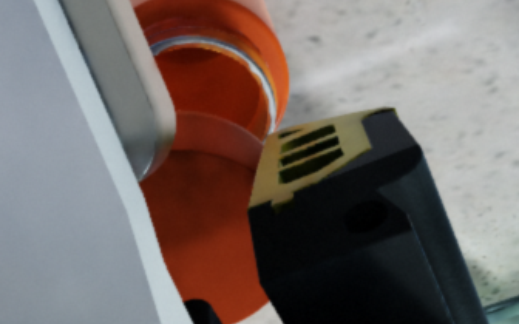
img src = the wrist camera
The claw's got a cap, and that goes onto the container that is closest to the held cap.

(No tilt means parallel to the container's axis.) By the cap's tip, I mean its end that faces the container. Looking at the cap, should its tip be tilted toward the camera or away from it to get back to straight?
away

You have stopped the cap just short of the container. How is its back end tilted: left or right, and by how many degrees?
Left, 2.0°

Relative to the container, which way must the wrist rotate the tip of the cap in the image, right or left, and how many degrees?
Left, 2.0 degrees

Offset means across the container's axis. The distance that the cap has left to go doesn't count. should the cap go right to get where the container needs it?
yes

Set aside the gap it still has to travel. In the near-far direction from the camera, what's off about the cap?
It's too far from the camera.

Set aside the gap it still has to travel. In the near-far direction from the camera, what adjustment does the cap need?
Move it nearer the camera.

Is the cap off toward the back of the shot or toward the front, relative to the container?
Toward the back
